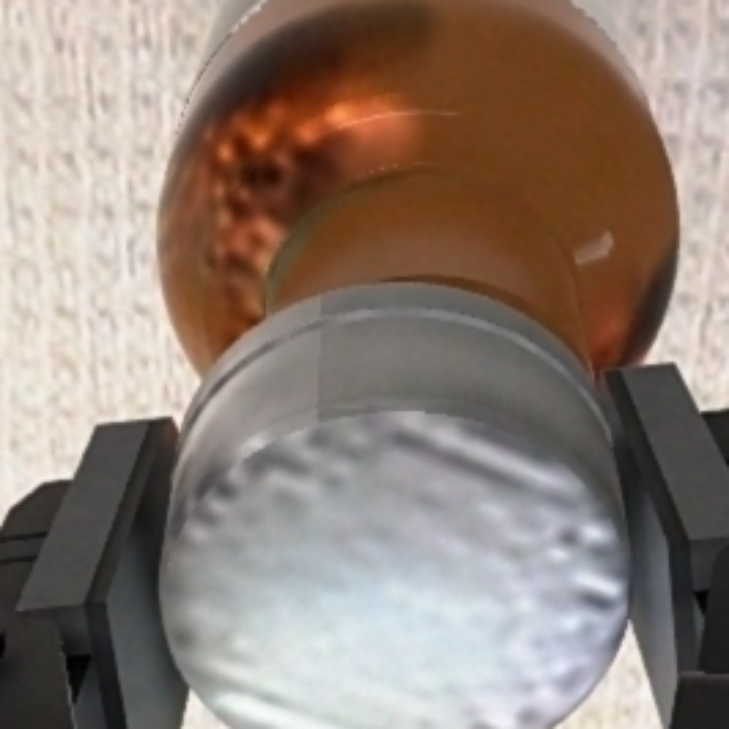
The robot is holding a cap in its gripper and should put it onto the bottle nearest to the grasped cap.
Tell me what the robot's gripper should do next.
Swing the cap's back end 4° closer to the camera, pivoting on its leading end. Shift the cap 3.1 mm right. Then guide it straight on.
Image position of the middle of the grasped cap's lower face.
(395, 473)
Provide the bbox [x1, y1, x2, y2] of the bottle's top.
[247, 274, 602, 583]
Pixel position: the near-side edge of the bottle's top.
(413, 274)
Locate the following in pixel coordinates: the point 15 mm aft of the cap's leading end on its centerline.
(401, 577)
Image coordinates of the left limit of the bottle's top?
(247, 449)
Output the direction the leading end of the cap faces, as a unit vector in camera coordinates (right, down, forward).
[-0.03, -0.43, 0.90]
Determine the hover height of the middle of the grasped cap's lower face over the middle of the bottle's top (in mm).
6.1 mm
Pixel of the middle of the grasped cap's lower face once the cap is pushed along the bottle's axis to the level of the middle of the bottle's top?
(393, 439)
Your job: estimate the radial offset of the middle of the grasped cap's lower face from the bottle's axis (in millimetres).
3.1 mm
